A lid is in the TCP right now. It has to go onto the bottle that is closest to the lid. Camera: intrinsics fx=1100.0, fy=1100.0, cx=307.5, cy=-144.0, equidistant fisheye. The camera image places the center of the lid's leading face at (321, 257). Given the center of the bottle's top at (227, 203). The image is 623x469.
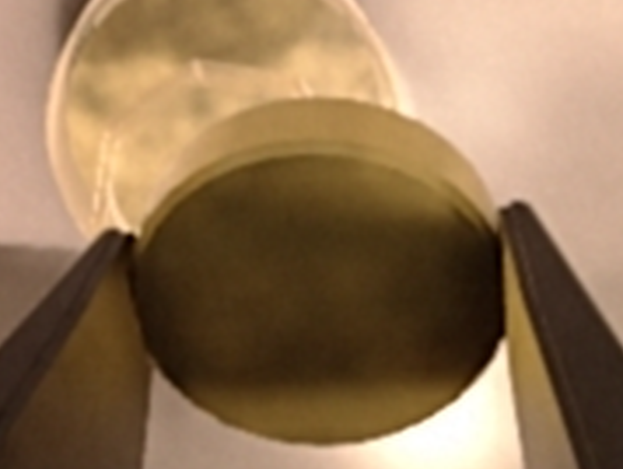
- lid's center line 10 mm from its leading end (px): (317, 314)
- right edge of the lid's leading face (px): (502, 243)
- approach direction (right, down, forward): [-0.08, -0.08, 0.99]
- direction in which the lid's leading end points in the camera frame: [0.05, -0.21, 0.98]
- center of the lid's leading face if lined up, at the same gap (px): (229, 248)
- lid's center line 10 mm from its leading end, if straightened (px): (332, 301)
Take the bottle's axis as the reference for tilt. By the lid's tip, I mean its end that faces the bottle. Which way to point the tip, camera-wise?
Away from the camera.
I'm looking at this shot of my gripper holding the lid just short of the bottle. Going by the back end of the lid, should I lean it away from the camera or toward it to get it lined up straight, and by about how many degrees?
Toward the camera, 7°
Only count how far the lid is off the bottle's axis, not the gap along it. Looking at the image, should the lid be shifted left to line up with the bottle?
Yes
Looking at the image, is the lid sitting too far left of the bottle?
No
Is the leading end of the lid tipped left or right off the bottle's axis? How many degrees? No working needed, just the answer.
8 degrees right
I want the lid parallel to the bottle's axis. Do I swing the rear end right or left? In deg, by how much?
8 degrees right
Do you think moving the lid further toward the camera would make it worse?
No
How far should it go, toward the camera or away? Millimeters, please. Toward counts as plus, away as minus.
+2.4 mm
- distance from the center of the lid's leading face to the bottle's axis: 9.5 mm
